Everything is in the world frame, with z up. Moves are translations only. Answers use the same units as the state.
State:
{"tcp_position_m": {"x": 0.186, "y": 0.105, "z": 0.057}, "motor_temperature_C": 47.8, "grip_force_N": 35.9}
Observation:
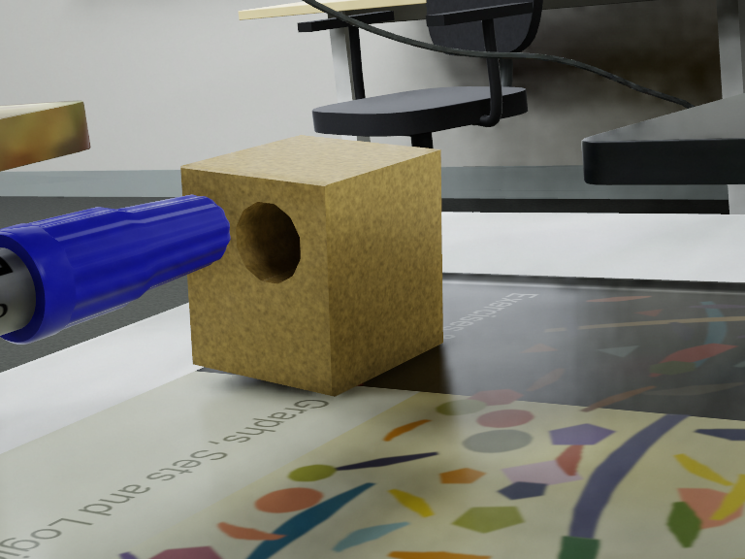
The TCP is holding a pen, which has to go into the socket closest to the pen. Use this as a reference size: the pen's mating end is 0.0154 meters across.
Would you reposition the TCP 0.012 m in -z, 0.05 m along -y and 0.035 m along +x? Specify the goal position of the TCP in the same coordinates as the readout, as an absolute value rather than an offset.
{"x": 0.221, "y": 0.055, "z": 0.045}
